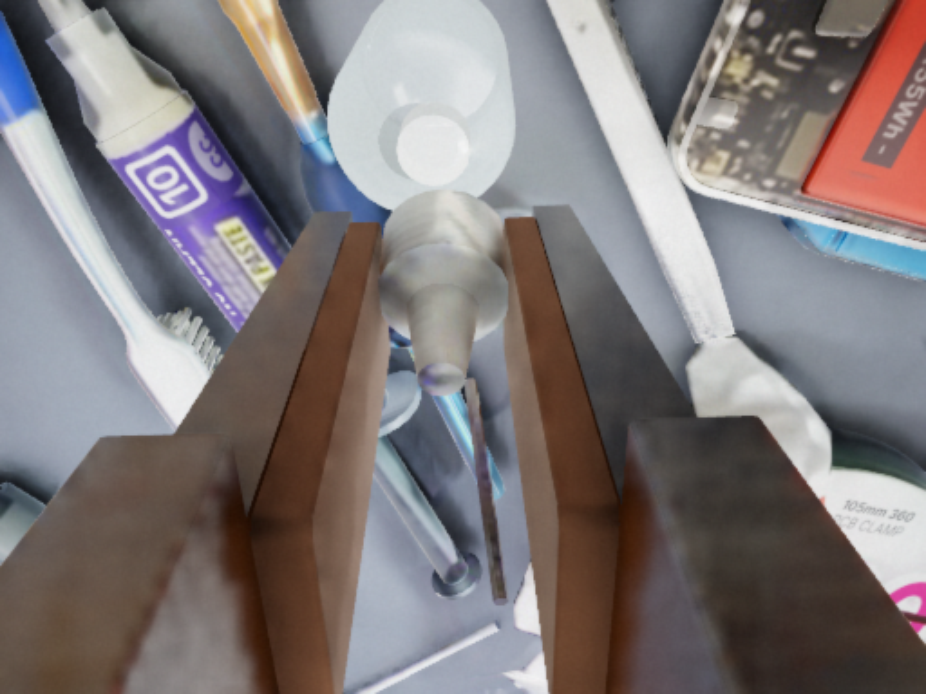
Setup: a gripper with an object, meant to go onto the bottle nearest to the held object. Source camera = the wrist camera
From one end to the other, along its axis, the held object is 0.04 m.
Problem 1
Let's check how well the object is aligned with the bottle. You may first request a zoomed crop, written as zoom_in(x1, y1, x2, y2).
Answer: zoom_in(200, 80, 710, 590)
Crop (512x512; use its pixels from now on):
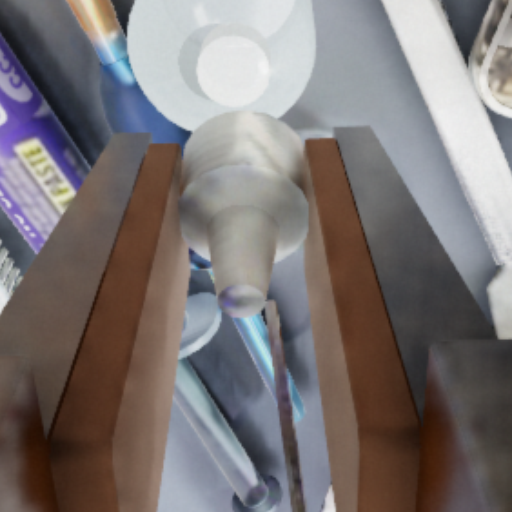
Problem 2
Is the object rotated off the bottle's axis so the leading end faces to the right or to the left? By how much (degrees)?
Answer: left, 1°
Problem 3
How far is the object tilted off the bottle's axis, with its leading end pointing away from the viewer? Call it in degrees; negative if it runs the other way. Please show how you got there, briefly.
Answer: If it were straight, the object would be seen about 26° from end-on
It's seen about 36° from end-on
Its tail end leans 36 - 26 = 10° away from the viewer, so its leading end points toward the viewer
=> -10
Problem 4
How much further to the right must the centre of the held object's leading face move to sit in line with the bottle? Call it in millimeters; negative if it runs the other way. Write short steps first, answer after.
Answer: Leading end at (245, 163), bottle at (233, 72)
Gap along the axis ≈ 26.9 mm
Pushed straight on, it lands at (249, 75)
Its miss has a component of 16.1 px to the right
Scale that way ≈ 7.62 px/mm
Offset = 16.1 / 7.62 = 2.1 mm
=> -2.1
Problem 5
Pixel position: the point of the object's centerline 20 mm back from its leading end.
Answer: (241, 303)
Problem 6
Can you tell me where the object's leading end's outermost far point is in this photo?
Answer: (240, 212)
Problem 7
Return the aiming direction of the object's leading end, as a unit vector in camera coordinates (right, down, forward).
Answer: [0.00, -0.69, 0.72]
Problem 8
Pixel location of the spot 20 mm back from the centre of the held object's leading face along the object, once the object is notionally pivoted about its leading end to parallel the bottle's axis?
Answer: (239, 269)
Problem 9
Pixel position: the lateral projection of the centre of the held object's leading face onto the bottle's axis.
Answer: (224, 160)
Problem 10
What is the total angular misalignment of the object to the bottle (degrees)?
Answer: 11°
